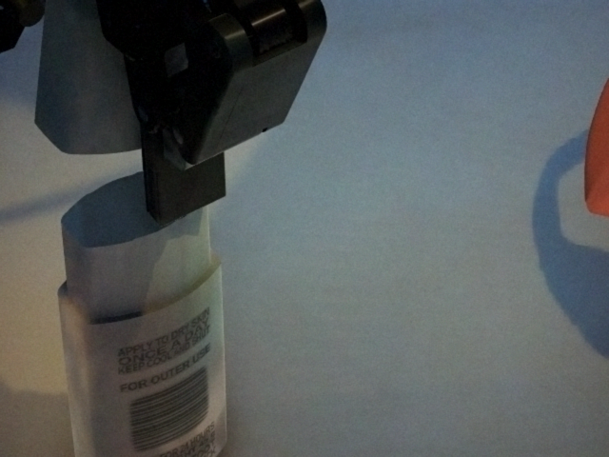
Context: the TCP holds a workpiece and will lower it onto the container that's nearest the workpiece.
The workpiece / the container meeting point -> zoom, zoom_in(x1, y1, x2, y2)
zoom_in(0, 0, 310, 310)
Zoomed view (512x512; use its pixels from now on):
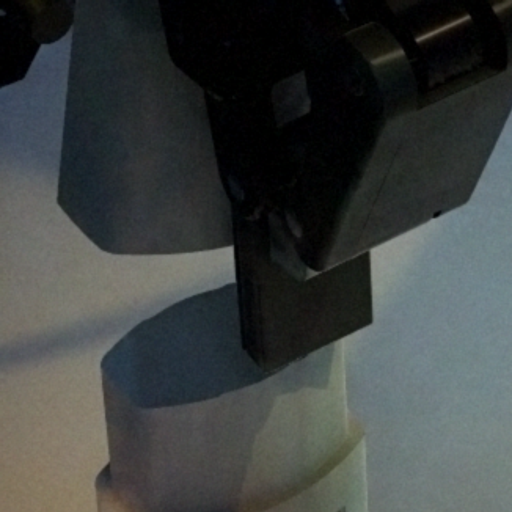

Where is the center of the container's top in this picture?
[223, 340]

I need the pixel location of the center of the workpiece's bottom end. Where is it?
[199, 192]

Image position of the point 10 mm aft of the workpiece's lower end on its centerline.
[205, 141]

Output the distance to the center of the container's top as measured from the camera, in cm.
66.6 cm

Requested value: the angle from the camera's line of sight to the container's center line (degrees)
49

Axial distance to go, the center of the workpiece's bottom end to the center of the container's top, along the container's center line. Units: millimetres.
28 mm

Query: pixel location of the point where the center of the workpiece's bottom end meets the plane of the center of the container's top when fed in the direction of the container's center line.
[208, 322]

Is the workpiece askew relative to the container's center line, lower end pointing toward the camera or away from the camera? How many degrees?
3° toward

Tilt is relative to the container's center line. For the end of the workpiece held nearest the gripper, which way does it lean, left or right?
right

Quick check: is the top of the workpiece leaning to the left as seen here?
No.

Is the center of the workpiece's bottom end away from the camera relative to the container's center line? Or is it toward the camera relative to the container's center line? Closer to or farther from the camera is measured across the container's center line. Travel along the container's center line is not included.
Away

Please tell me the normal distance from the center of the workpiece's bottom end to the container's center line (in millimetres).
5
